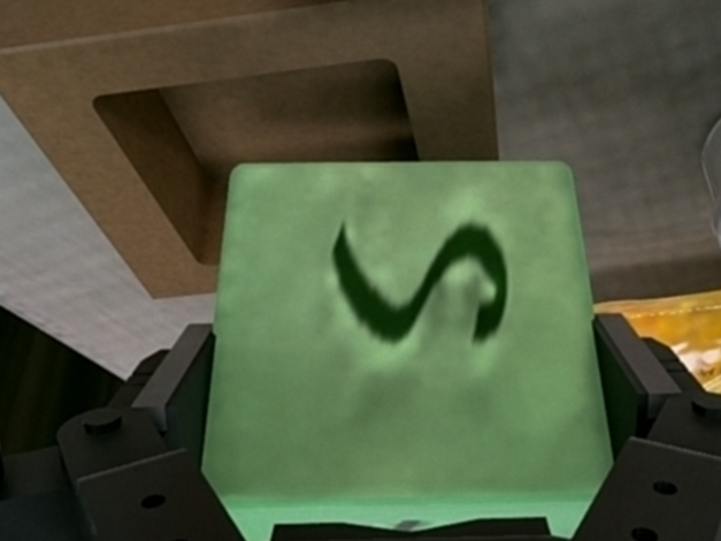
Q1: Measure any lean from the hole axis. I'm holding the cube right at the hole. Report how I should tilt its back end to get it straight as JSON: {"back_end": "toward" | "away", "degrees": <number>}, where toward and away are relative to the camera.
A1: {"back_end": "toward", "degrees": 6}

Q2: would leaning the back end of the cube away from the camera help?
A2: no

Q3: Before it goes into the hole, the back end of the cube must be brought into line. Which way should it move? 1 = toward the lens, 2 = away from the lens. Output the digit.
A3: 1

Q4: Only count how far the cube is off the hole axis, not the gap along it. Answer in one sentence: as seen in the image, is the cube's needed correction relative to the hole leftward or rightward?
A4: Its needed correction is leftward.

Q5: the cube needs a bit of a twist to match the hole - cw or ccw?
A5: ccw

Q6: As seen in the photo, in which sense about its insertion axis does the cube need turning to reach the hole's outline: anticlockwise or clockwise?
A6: anticlockwise

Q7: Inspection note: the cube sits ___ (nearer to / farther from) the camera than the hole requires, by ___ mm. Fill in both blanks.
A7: Nearer to, 3.8 mm

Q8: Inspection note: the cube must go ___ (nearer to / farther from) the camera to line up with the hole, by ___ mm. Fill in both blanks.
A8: Farther from, 3.8 mm

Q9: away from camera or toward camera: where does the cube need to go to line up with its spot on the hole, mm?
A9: away from camera, 3.8 mm
